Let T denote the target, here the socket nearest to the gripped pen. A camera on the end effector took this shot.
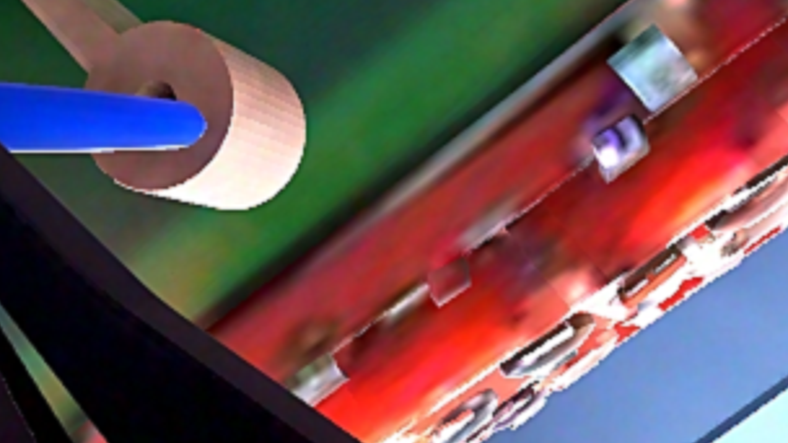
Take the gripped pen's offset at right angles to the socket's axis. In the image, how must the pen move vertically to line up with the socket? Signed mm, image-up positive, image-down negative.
+0.8 mm
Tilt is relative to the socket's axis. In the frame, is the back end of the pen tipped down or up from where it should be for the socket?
down
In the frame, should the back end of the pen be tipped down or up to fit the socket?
up
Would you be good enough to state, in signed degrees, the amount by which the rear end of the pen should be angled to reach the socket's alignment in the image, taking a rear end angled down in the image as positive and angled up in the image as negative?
-7°
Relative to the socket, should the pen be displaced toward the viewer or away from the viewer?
Away from the viewer
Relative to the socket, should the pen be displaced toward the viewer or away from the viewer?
Away from the viewer
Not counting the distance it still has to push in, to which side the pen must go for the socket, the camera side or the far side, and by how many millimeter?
To the far side, 9.4 mm.
